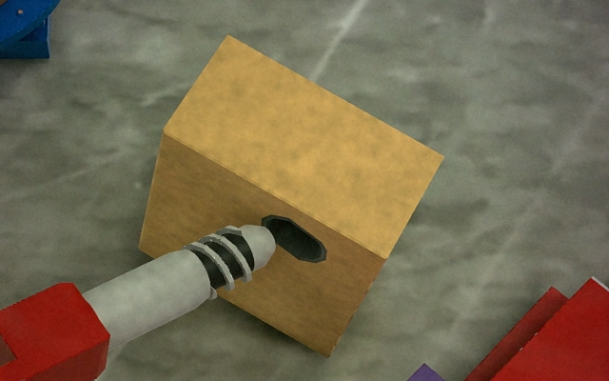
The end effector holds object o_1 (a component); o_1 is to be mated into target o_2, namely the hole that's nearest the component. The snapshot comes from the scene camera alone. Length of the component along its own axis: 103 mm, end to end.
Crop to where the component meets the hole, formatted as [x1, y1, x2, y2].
[50, 21, 410, 381]
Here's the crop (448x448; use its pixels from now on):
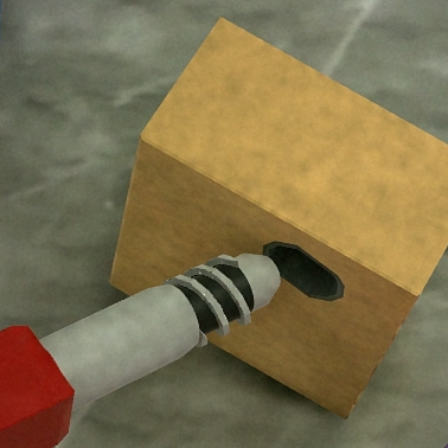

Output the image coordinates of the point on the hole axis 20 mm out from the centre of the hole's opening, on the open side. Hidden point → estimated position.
(254, 352)

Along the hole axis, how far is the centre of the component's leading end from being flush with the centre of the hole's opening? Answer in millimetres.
4.3 mm

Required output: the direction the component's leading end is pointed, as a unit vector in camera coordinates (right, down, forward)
[0.79, -0.38, 0.48]

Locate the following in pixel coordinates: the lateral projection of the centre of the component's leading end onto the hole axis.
(292, 288)

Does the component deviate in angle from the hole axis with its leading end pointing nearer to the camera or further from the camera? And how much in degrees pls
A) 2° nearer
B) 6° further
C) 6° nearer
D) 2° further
B

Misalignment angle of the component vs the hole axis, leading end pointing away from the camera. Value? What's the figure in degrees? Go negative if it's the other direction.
6

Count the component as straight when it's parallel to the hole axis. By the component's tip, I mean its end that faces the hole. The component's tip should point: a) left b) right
a

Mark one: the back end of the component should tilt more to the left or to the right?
right

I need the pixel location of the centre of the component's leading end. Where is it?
(271, 271)

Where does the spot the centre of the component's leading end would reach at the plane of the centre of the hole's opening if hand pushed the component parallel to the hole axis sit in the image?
(281, 254)

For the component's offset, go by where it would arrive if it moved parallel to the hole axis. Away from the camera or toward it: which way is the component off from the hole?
toward

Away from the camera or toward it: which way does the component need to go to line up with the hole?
away

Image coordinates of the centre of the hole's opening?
(302, 271)
